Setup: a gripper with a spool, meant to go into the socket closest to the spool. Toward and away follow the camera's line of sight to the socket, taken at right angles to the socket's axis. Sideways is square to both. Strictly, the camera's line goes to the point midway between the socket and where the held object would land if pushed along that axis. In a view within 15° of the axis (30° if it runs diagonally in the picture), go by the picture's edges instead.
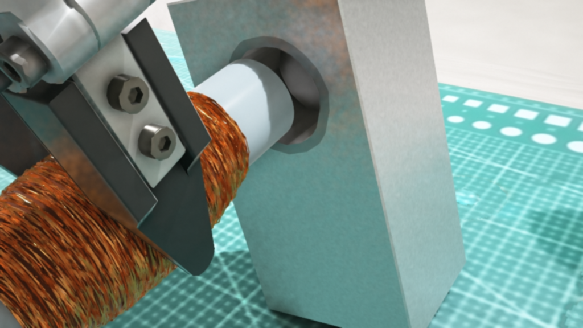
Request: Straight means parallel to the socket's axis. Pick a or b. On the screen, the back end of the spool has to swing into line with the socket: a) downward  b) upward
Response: b
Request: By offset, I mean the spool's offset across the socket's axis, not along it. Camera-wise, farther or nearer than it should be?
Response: Farther
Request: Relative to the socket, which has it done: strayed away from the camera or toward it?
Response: away
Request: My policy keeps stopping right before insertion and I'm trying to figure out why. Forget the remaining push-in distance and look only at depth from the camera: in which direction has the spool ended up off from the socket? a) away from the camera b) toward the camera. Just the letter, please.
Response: a
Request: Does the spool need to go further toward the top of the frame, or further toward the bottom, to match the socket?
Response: Further toward the bottom
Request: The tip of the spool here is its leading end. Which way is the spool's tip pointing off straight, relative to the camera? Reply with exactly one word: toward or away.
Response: toward
